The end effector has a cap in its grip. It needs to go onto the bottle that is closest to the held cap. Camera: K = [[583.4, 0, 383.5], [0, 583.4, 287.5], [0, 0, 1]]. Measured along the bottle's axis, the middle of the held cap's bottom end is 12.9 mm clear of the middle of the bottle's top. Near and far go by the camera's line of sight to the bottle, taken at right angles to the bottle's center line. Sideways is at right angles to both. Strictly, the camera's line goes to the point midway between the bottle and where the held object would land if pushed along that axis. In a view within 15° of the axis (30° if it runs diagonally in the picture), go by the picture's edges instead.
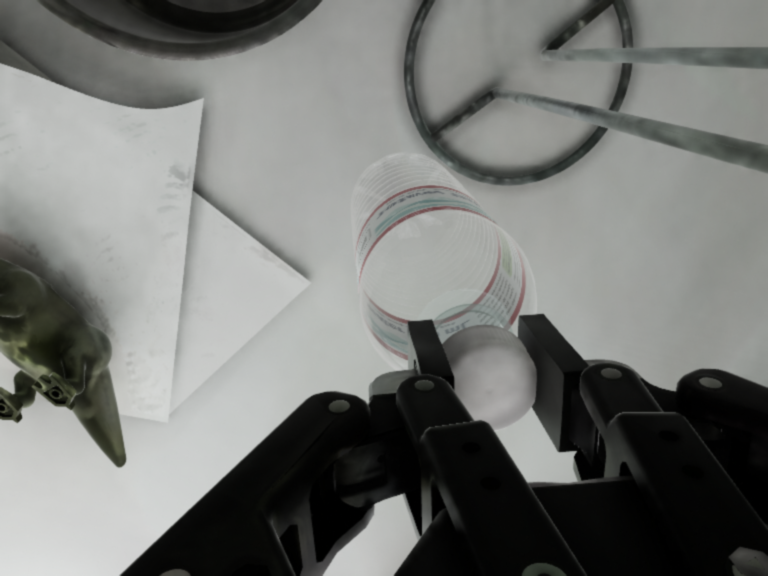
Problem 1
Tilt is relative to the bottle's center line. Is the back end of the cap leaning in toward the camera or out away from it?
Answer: toward
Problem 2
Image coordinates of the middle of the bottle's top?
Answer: (468,348)
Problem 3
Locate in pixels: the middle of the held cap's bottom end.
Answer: (480,370)
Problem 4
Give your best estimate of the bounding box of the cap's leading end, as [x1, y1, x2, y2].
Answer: [431, 324, 529, 412]
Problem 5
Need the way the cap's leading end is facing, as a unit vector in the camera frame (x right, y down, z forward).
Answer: [-0.06, -0.34, 0.94]
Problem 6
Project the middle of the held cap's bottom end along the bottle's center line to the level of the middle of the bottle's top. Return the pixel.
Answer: (470,348)
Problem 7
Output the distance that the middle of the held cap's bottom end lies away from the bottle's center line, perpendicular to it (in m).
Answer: 0.001
